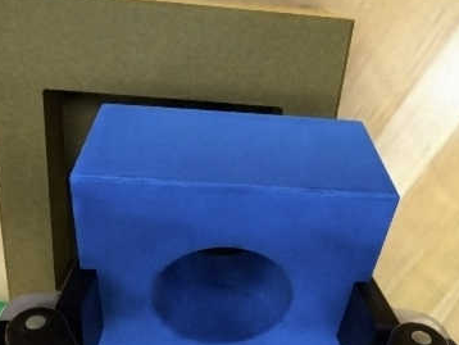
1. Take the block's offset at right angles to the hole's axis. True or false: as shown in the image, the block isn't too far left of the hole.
True
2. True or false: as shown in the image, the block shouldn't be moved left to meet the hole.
False
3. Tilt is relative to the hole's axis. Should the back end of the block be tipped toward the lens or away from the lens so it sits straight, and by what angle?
Toward the lens, 12°
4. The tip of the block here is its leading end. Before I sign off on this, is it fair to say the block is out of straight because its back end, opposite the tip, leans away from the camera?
Yes
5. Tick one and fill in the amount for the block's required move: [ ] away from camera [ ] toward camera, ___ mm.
Away from camera, 3 mm
